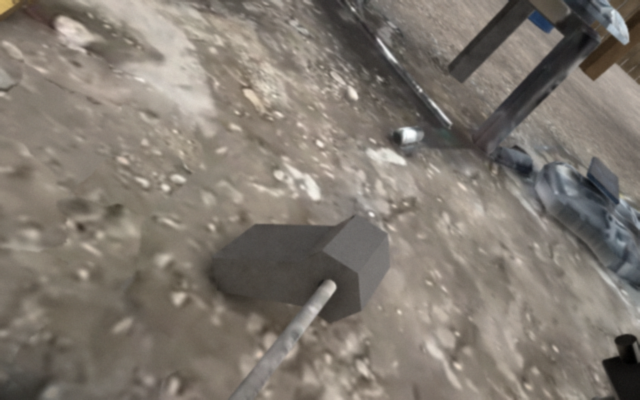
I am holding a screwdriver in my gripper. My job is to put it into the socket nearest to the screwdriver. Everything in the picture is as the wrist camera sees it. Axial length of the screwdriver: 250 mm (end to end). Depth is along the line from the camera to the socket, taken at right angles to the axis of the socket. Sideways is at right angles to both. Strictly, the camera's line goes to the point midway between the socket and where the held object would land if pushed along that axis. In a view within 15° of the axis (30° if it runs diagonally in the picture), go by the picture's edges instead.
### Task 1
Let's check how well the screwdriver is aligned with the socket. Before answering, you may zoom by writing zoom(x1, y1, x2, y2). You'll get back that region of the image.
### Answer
zoom(300, 230, 400, 330)
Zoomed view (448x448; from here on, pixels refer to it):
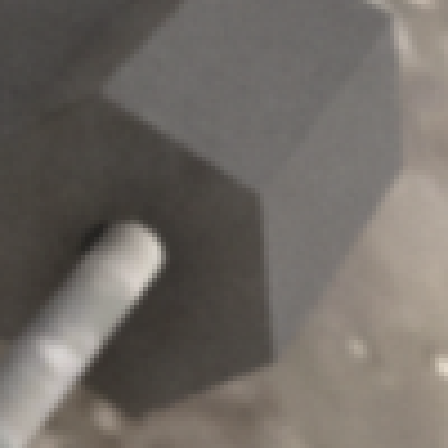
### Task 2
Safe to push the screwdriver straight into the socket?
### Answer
Not yet. Move the screwdriver 5.2 mm away from the camera. Then push it straight in.
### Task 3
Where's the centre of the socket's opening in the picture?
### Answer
[117, 260]
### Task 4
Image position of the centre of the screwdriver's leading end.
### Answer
[132, 250]
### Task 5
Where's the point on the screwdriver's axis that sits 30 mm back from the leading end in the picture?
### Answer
[35, 370]
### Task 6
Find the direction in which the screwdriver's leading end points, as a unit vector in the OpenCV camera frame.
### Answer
[0.39, -0.33, 0.86]
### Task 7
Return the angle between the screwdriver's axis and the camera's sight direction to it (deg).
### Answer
37°
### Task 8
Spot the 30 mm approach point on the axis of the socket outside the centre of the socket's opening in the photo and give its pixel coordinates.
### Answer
[20, 379]
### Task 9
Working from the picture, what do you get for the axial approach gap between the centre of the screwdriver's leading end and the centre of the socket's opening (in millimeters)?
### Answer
3.2 mm
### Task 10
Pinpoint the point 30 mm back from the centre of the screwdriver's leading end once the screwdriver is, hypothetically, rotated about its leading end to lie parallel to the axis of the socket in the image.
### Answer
[35, 371]
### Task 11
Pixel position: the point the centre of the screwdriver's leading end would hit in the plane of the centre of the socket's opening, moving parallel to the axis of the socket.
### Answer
[142, 238]
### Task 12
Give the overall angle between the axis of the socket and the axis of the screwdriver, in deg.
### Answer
0°
